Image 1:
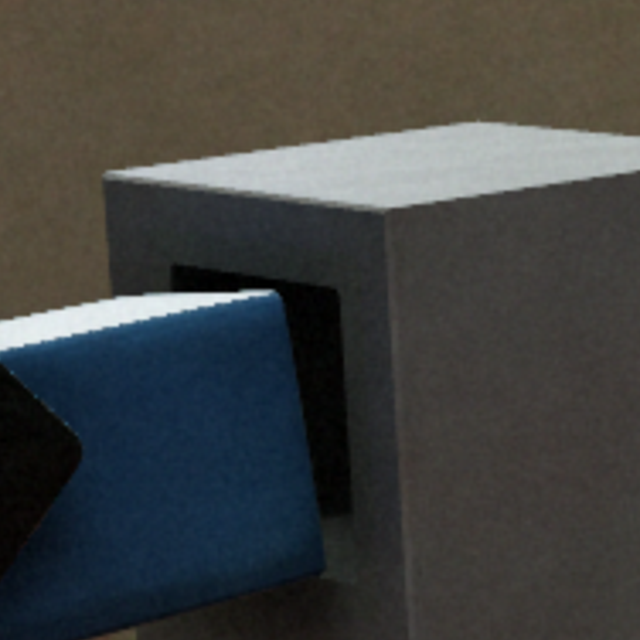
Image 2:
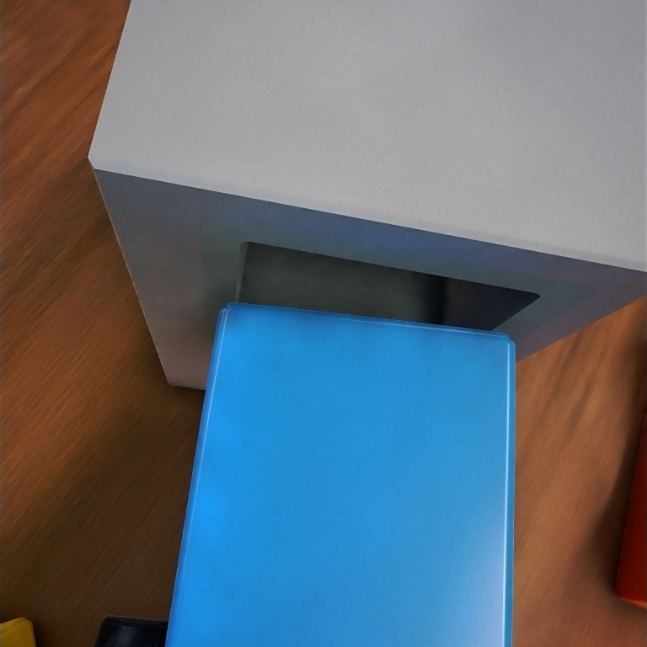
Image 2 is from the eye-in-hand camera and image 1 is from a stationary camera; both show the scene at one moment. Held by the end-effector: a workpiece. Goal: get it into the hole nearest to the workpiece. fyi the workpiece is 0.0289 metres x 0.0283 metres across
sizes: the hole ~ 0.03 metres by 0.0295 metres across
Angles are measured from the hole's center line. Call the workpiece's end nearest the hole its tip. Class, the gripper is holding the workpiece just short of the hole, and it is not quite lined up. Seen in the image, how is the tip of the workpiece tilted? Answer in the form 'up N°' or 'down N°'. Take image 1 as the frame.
up 3°

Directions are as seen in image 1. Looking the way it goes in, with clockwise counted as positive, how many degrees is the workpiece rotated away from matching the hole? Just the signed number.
-6
